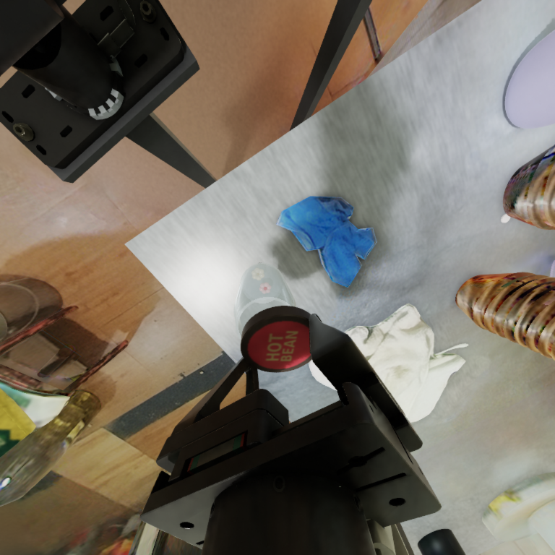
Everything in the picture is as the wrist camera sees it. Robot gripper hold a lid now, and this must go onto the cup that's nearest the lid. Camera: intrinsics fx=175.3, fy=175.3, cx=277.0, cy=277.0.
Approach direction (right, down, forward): [-0.12, -0.30, 0.95]
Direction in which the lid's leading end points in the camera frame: [-0.11, -0.47, 0.88]
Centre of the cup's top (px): (267, 325)
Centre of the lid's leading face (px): (280, 336)
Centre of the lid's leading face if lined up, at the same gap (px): (268, 332)
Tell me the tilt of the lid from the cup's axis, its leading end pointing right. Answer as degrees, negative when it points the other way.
1.9
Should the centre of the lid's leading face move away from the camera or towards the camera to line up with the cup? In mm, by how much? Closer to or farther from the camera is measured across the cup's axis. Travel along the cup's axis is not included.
Towards, 7.2 mm
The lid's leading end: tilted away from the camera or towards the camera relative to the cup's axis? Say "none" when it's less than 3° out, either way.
Towards
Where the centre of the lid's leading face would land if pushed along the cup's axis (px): (279, 329)
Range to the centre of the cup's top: 17.6 cm
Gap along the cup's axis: 11.3 mm
